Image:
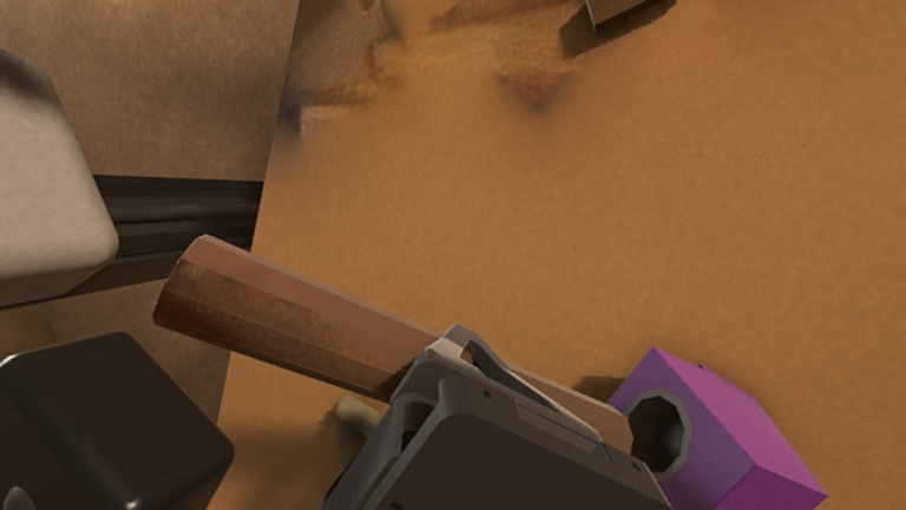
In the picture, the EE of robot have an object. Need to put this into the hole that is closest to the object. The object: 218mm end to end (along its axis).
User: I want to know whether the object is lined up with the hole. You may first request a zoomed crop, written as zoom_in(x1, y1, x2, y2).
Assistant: zoom_in(550, 320, 740, 510)
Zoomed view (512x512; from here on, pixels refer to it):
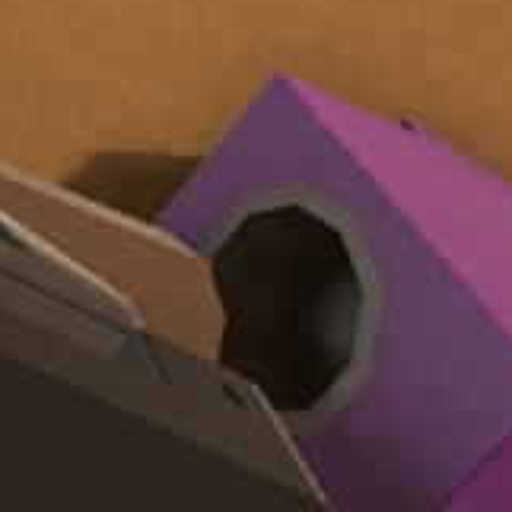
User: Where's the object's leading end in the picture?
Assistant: (151, 323)
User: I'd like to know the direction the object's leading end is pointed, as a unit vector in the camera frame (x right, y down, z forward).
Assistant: [0.84, 0.43, 0.34]
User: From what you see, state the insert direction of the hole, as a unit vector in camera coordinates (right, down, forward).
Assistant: [0.88, 0.42, 0.21]
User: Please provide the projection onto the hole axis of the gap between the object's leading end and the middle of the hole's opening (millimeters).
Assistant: 4.8 mm
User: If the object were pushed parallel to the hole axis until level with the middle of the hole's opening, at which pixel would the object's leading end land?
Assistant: (170, 331)
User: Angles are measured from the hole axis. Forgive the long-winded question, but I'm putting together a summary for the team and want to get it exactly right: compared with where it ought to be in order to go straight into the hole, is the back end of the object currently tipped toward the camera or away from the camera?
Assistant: Toward
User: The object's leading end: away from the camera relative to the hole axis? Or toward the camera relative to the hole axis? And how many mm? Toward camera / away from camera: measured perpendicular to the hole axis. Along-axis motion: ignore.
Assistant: Away, 24.3 mm
